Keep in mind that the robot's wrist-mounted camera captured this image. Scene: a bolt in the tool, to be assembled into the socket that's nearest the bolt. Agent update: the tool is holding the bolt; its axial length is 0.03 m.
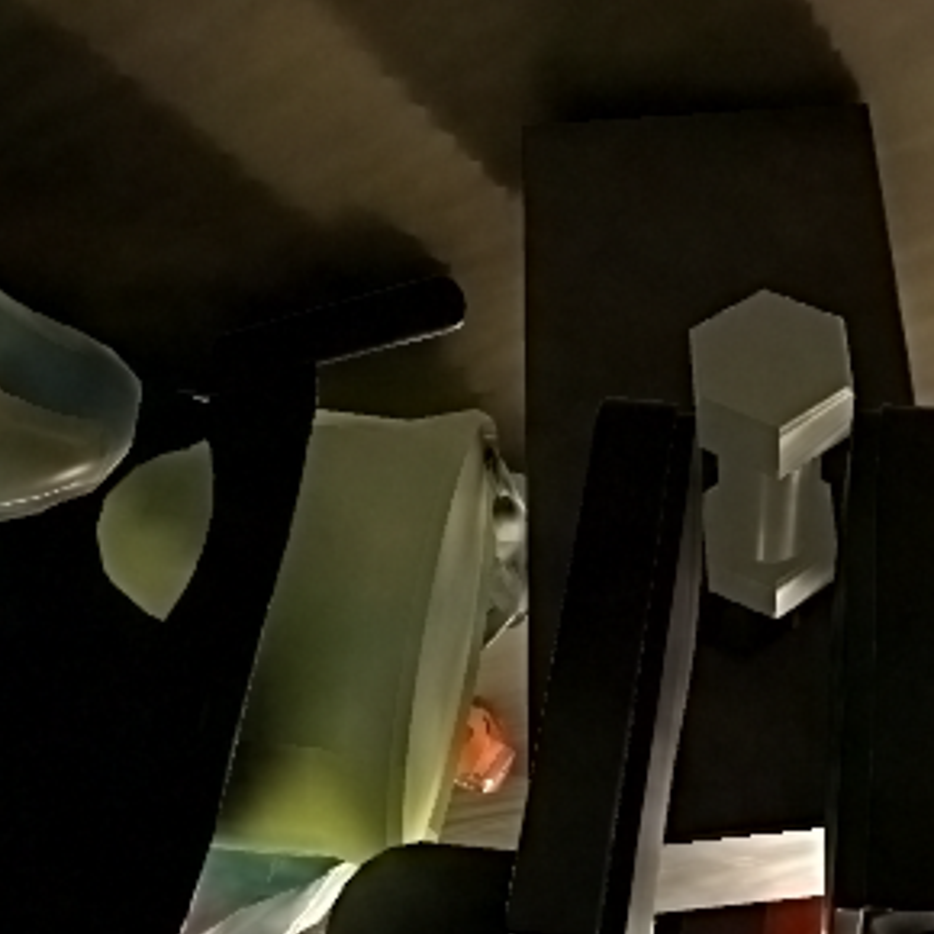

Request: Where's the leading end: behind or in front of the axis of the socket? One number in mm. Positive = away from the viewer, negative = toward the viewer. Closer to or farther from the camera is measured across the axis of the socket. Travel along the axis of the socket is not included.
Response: -3.4
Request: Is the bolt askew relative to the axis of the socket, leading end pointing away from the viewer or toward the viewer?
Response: Toward
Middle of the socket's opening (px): [738, 596]
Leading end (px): [768, 554]
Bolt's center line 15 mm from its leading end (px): [769, 466]
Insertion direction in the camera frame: [-0.04, 0.50, 0.87]
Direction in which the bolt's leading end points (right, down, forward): [-0.04, 0.54, 0.84]
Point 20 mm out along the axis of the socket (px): [732, 506]
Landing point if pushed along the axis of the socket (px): [769, 629]
